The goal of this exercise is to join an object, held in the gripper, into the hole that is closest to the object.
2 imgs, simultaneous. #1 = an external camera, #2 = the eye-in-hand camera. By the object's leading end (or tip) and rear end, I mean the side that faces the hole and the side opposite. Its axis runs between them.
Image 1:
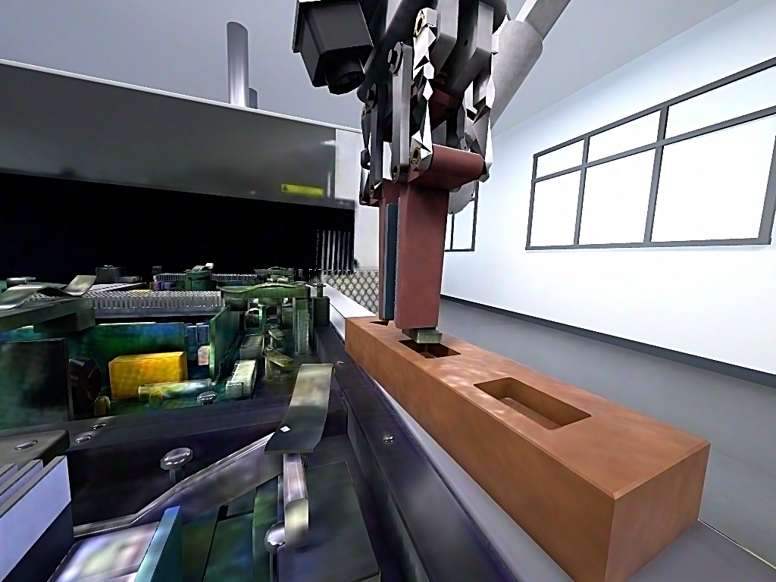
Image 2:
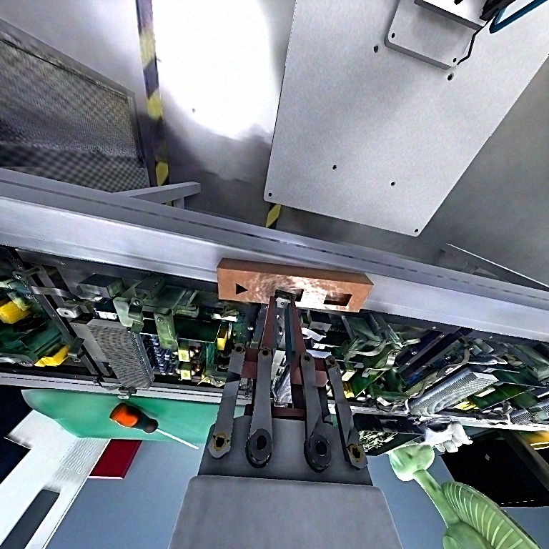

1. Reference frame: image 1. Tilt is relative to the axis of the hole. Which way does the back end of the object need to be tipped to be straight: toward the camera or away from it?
The back end needs to be tipped toward the camera.
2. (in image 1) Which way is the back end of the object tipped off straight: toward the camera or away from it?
The back end is tipped away from the camera.
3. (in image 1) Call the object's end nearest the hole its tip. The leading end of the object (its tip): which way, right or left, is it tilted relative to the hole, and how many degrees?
Left, 2°
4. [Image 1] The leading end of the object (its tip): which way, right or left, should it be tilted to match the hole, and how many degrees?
Right, 2°
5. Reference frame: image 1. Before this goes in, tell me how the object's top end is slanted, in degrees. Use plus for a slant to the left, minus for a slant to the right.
-2°
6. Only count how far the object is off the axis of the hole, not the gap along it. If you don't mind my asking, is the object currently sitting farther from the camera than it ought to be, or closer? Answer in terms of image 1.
farther
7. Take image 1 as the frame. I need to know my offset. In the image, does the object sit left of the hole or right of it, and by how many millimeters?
Left of it, 3.9 mm
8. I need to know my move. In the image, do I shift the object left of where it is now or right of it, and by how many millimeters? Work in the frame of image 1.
Right of it, 3.9 mm
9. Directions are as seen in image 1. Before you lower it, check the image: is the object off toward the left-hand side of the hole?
Yes
